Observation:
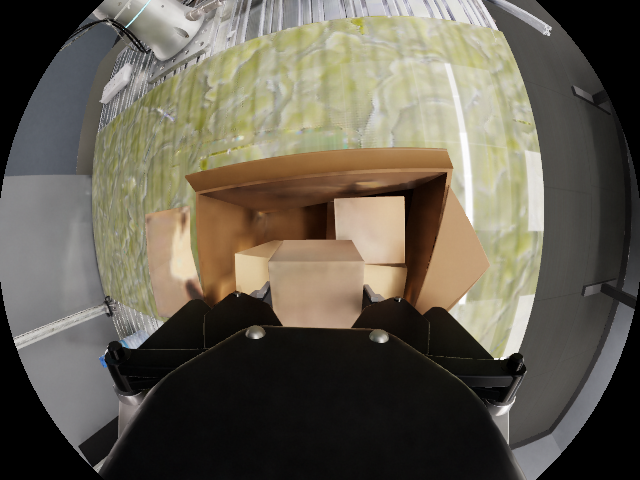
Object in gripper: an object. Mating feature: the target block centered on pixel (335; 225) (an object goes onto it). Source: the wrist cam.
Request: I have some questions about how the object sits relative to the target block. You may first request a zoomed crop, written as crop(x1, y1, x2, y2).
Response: crop(220, 180, 380, 340)
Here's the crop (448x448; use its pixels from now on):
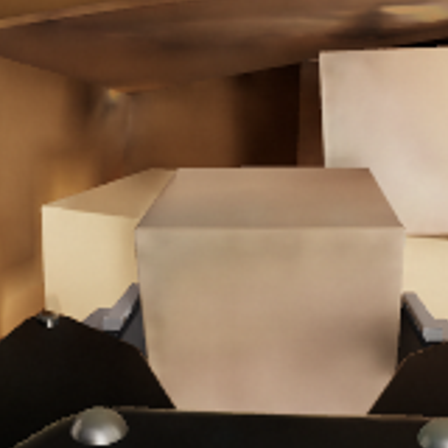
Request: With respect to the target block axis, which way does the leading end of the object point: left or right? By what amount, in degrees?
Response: 14.0° left
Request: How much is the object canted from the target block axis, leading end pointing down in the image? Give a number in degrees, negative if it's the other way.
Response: -6.3
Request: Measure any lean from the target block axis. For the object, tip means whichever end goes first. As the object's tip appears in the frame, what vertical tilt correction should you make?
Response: Tip tilted down
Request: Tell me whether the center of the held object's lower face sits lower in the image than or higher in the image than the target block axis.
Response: lower
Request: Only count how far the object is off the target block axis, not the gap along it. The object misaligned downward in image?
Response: Yes
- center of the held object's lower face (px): (275, 255)
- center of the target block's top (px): (322, 128)
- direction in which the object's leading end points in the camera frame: [-0.02, -0.25, 0.97]
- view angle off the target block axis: 10.4°
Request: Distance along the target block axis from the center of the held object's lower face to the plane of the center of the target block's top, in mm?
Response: Unclear from nearly end-on: probably 50 to 76 mm. A side view would help.
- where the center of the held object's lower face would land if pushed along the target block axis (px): (312, 211)
